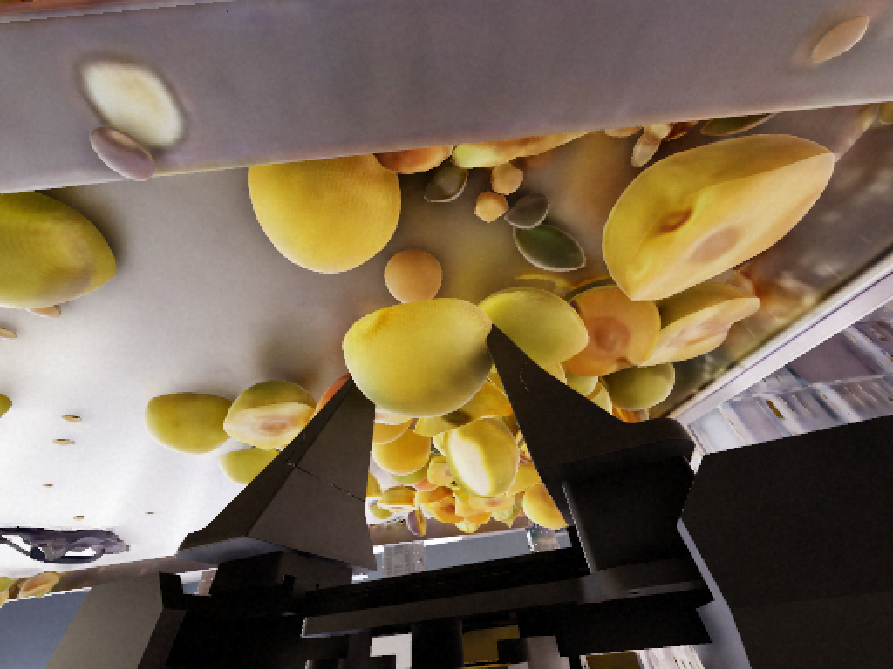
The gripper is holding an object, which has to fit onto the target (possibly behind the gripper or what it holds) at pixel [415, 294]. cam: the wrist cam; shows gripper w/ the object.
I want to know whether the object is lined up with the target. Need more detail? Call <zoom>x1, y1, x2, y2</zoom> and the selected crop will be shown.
<zoom>320, 200, 560, 440</zoom>
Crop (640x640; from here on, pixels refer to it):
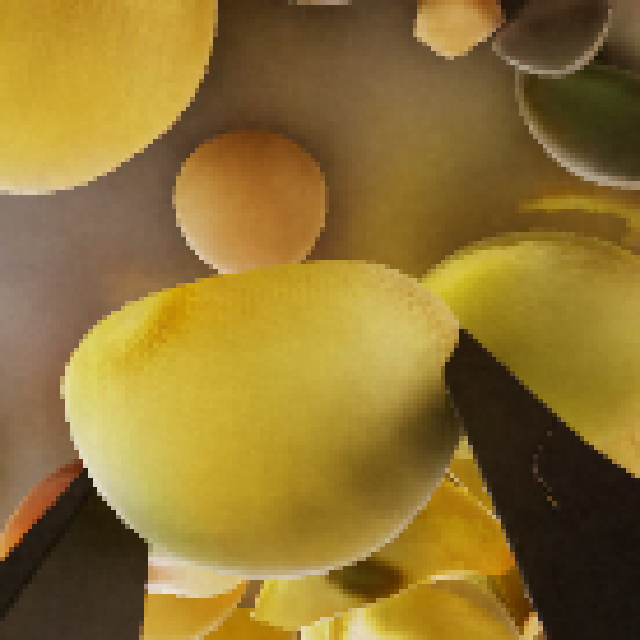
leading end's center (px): [269, 383]
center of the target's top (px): [256, 249]
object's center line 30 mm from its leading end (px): [287, 554]
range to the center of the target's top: 16.2 cm
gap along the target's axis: 33.8 mm
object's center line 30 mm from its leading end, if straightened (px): [285, 554]
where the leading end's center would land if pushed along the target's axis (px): [255, 237]
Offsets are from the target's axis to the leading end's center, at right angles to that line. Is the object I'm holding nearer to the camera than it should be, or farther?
It's nearer than it should be.
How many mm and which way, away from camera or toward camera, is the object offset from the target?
3.4 mm toward the camera.
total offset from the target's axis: 3.4 mm
